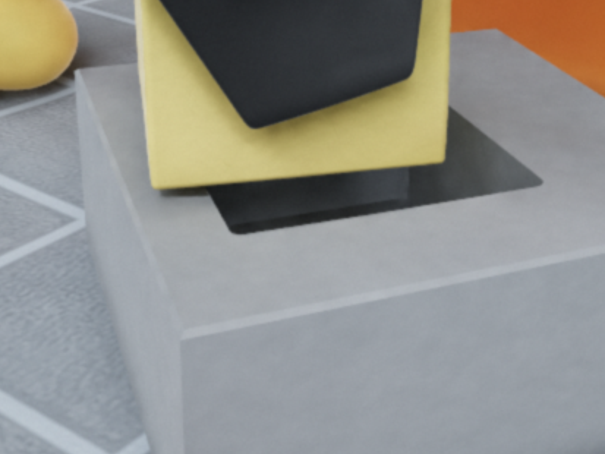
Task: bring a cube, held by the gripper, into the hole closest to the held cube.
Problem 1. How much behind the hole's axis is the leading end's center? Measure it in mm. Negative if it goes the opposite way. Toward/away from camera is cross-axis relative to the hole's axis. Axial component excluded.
2
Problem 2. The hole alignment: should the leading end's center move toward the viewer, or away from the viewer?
Toward
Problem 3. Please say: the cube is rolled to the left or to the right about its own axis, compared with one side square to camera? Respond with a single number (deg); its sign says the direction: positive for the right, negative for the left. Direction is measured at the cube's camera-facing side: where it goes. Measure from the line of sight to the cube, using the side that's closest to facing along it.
9
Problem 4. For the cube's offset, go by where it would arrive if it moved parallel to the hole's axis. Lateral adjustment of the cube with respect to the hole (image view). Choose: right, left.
Right
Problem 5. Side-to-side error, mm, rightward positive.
-8 mm
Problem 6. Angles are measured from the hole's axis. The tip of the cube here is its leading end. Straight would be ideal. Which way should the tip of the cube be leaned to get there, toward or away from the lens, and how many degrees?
Toward the lens, 2°
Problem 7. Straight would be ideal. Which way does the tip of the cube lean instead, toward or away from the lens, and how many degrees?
Away from the lens, 2°
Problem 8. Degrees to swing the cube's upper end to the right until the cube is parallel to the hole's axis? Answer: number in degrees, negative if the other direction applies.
1
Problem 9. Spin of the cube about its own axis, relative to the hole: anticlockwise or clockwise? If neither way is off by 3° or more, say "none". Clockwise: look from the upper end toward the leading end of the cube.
Clockwise
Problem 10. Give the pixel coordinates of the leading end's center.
[281, 118]
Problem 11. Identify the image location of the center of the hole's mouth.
[341, 142]
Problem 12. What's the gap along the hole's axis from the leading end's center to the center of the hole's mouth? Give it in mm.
3 mm
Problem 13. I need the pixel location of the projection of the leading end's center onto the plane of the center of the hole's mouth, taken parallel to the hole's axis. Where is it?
[281, 135]
